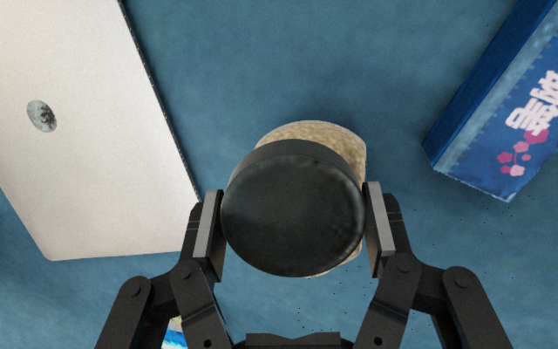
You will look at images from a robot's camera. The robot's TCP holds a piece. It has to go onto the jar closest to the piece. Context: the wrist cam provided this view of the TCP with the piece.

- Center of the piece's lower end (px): [293, 201]
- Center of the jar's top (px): [295, 239]
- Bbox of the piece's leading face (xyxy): [226, 138, 360, 253]
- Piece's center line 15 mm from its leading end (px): [292, 218]
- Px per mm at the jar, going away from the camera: 1.4
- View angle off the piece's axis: 31.1 deg
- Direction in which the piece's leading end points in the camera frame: [0.05, -0.45, 0.89]
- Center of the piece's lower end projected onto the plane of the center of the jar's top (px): [296, 193]
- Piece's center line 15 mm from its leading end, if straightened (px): [286, 217]

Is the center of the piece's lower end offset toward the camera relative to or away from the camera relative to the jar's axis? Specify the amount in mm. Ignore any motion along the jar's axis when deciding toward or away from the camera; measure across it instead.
Toward, 28.0 mm

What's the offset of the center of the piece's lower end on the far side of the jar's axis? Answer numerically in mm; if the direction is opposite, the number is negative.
-28.0

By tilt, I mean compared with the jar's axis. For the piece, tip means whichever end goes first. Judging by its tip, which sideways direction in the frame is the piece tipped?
Left

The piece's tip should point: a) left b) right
b

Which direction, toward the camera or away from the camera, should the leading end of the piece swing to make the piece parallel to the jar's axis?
Toward

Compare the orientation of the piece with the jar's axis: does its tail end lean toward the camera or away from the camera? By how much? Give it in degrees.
Toward, 3.4 deg
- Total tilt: 11.4 deg
